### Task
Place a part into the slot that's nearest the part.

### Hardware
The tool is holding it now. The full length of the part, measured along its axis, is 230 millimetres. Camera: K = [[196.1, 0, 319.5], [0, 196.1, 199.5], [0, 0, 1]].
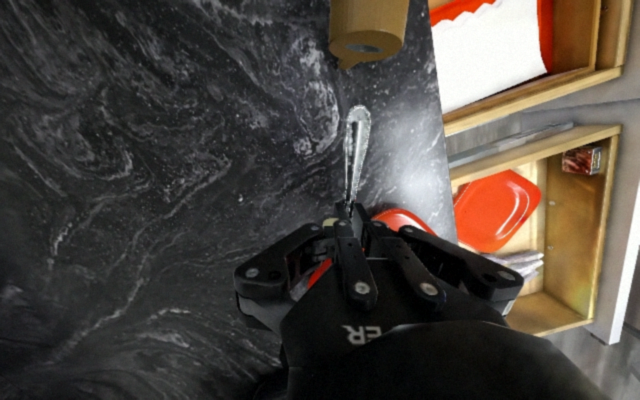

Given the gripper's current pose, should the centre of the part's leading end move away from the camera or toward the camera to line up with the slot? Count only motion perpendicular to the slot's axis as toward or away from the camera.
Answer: toward

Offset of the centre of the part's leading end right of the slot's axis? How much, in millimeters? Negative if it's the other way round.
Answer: 0.4

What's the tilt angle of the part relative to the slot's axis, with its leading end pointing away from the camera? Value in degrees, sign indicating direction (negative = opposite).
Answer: -3.3

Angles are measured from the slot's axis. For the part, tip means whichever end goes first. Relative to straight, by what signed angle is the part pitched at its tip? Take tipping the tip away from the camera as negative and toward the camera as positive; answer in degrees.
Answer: +3.3°

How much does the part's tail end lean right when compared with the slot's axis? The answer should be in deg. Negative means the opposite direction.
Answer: -1.0
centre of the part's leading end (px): [360, 104]
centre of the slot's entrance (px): [364, 48]
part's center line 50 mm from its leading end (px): [352, 173]
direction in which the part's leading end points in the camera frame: [0.04, -0.93, -0.36]
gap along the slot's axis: 32.5 mm
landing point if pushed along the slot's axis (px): [364, 50]
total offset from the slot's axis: 2.5 mm
